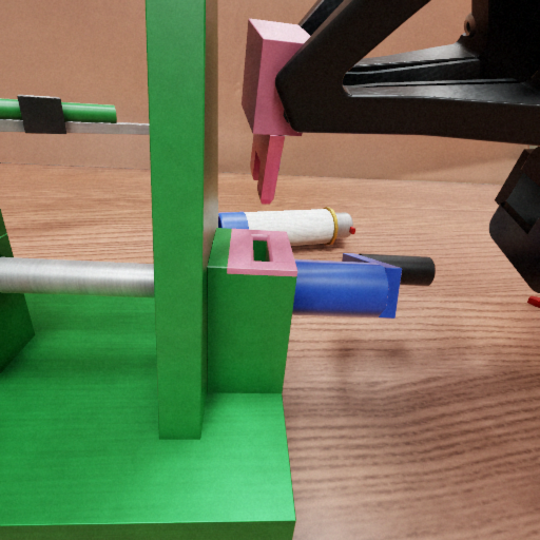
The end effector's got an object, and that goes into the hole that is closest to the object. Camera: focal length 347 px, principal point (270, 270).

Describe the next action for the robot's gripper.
Swing the object's tail end 4° to the left and 18° further from the camera, pivoting on its leading end. Twist it 11° clockwise, as seen from its tail end. Move the object 1.5 mm to the right and 13.2 mm nearer to the camera. Then guide it straight in.

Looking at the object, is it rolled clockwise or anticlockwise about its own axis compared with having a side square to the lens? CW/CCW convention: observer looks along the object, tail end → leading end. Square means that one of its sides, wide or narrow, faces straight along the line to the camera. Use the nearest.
anticlockwise

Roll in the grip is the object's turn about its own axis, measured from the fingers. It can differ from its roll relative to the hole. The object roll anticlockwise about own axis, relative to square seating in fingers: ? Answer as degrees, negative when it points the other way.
9
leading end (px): (260, 188)
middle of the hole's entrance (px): (261, 246)
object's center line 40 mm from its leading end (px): (279, 53)
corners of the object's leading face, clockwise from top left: (250, 173), (260, 173), (271, 205), (260, 205)
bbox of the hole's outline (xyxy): [252, 234, 271, 261]
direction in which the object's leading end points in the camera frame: [-0.14, 0.70, 0.70]
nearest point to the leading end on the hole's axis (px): (264, 199)
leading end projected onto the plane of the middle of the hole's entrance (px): (257, 232)
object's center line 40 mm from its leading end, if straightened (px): (269, 49)
